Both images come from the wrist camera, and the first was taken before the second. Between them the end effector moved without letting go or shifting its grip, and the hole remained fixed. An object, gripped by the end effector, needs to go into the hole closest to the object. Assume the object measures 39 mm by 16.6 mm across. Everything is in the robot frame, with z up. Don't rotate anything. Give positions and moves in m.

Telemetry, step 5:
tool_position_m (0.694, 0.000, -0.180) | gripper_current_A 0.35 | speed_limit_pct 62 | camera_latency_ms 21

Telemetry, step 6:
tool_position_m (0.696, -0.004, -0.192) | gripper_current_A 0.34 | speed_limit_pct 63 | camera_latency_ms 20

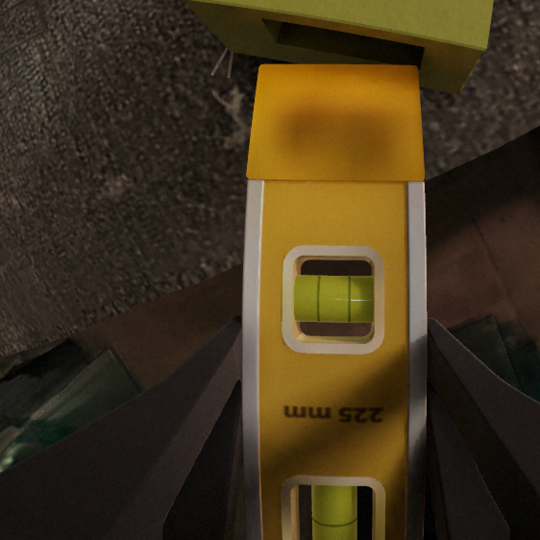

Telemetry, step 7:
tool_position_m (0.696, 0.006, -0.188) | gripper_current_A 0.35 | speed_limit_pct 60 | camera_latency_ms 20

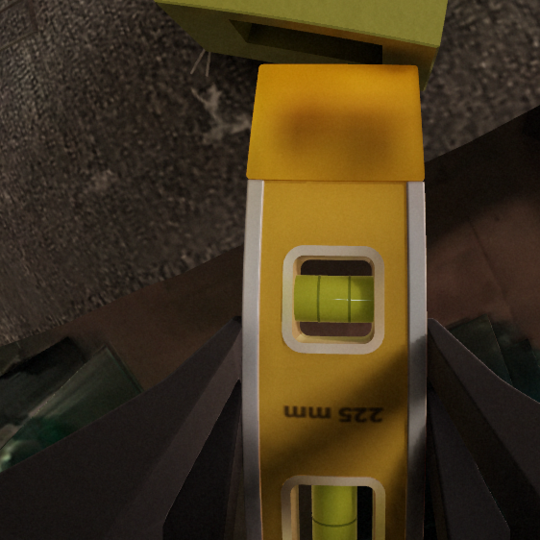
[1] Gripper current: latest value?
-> 0.35 A

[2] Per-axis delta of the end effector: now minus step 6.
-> (0.000, 0.010, 0.004)
